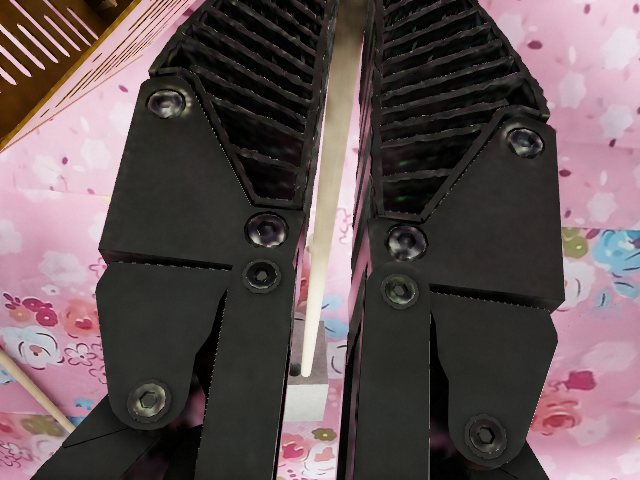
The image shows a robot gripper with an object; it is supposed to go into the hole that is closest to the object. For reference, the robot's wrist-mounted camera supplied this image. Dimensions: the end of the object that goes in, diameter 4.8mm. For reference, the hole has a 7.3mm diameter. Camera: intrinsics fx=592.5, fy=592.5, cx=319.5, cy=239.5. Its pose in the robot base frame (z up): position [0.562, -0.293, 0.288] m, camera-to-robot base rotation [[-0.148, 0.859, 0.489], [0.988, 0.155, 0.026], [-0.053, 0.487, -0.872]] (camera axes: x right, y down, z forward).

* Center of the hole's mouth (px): (294, 369)
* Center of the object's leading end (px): (305, 373)
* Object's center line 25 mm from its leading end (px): (308, 349)
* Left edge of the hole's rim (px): (286, 368)
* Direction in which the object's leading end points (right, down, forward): [-0.07, 0.58, 0.81]
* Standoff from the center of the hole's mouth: 1.6 mm
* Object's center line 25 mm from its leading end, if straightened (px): (308, 346)
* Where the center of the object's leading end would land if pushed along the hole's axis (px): (305, 374)
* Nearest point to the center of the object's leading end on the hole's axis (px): (294, 367)
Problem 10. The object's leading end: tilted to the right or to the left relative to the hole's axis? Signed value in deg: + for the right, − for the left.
0
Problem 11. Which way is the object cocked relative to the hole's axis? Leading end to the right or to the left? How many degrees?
0 deg
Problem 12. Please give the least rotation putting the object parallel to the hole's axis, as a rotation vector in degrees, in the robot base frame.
[0, -4, 0]
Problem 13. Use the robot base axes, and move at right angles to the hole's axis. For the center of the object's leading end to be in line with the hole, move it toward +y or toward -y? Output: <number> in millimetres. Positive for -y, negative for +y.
5.5
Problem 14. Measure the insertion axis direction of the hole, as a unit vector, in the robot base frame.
[0.93, 0.05, -0.36]
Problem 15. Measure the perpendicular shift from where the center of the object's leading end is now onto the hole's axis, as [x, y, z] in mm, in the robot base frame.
[-0.5, -5.5, -2.1]
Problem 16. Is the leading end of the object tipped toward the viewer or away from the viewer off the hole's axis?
Away
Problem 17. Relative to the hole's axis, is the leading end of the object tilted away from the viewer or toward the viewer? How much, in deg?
4 deg away
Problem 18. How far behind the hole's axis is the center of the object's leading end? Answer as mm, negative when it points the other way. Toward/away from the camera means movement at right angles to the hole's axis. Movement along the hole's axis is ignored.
-2.4
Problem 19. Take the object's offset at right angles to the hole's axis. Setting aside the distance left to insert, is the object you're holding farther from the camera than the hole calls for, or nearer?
Nearer
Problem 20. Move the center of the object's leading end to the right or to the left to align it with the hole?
Left
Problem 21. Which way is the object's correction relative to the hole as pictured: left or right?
Left
